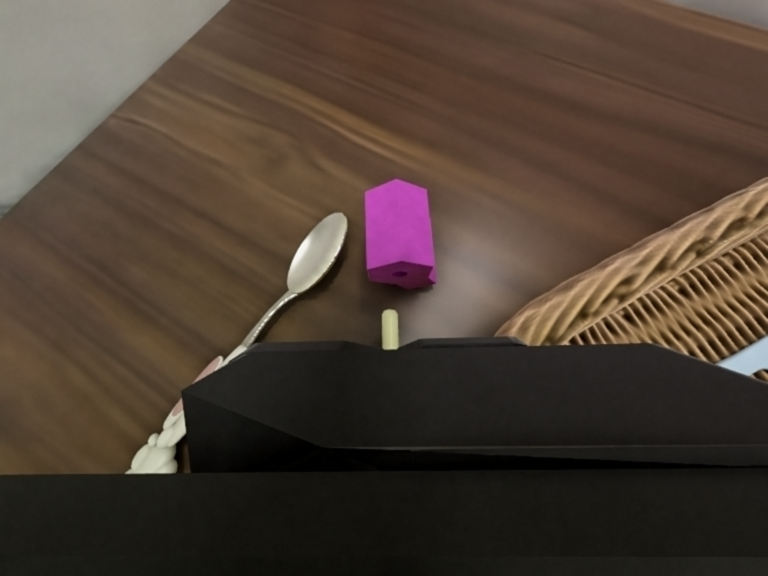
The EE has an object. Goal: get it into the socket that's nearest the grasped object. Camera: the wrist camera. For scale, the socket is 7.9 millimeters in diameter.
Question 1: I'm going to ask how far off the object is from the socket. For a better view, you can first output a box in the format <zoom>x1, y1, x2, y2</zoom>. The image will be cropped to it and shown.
<zoom>310, 250, 430, 370</zoom>
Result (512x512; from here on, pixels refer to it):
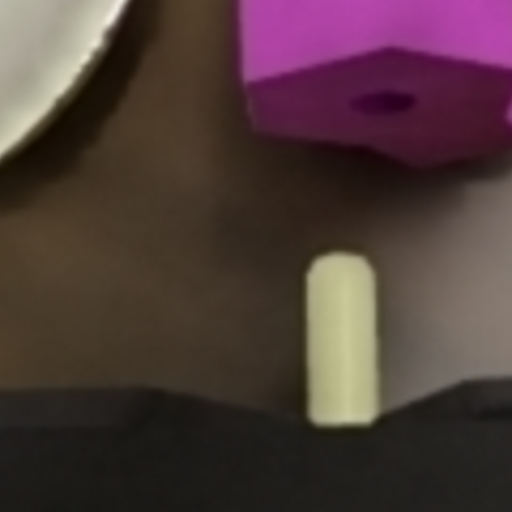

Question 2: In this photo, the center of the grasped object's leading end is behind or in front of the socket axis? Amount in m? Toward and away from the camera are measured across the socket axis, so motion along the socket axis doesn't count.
0.0017 m in front

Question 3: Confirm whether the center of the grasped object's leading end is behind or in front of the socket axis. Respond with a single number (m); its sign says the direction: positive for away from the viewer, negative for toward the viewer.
-0.0017

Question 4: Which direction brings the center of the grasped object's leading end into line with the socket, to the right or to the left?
right

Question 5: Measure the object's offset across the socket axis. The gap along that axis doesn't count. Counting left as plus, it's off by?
5.7 mm

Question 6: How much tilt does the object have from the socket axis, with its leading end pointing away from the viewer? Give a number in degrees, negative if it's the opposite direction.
6

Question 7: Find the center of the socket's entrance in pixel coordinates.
(382, 103)

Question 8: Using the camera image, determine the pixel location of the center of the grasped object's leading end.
(340, 257)

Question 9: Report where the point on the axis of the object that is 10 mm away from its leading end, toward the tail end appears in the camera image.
(342, 347)

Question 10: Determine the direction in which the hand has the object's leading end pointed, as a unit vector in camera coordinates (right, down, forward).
[-0.02, -0.93, 0.37]

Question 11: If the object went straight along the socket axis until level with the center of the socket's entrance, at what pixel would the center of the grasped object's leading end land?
(332, 101)
